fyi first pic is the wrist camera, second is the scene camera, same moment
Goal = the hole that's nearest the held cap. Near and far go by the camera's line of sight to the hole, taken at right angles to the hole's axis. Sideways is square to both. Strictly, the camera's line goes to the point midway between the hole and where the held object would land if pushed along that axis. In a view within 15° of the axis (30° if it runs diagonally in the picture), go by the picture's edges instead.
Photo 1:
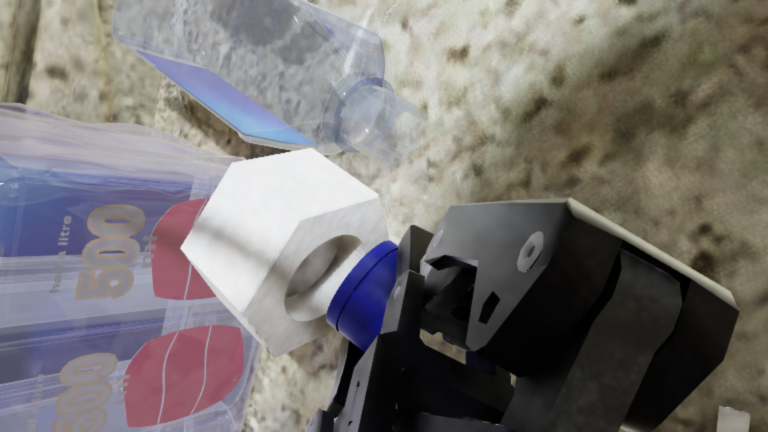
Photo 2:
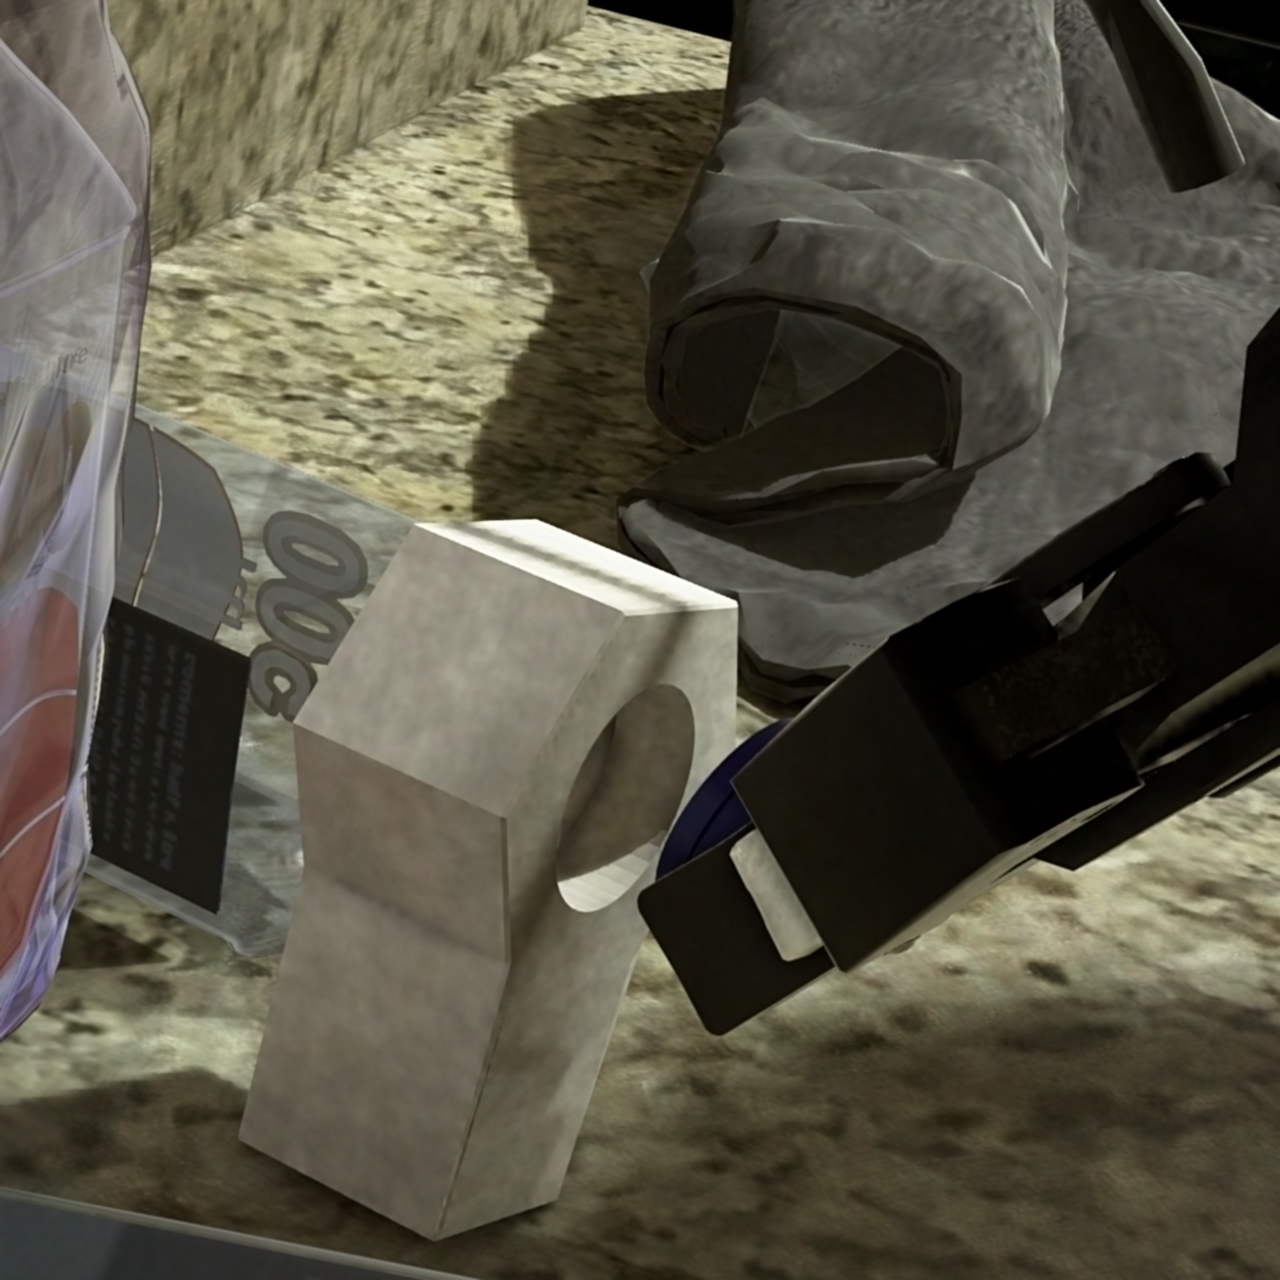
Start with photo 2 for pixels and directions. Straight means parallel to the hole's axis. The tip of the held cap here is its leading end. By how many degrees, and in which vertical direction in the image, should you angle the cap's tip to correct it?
14° down
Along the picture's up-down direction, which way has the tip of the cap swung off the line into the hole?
Upward
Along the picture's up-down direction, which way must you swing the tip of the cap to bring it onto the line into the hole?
Downward
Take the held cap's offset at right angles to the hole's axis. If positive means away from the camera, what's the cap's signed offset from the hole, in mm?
+6 mm
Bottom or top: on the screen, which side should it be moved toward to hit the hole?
bottom
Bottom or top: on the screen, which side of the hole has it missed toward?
top
